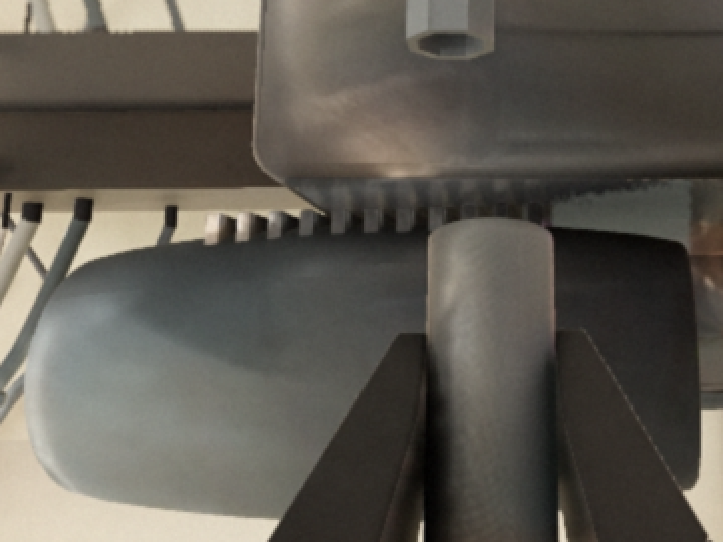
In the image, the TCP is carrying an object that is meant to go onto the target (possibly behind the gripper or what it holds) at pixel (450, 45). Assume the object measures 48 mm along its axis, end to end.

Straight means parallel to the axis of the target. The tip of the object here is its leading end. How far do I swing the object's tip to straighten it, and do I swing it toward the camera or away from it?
12.6°, toward the camera
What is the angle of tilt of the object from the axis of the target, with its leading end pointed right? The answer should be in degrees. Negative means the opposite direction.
0.3
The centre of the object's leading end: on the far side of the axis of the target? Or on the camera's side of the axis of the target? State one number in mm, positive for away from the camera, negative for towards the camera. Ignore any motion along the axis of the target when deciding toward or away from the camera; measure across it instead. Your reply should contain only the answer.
2.5
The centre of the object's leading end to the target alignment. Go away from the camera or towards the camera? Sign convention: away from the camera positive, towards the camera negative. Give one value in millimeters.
-2.5
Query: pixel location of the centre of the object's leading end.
(491, 240)
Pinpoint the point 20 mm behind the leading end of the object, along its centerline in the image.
(491, 386)
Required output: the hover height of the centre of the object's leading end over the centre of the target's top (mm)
27.4
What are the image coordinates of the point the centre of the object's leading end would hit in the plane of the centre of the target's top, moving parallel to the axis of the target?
(490, 51)
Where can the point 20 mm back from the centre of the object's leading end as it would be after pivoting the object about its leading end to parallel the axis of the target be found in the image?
(491, 388)
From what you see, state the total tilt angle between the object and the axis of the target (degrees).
12.7
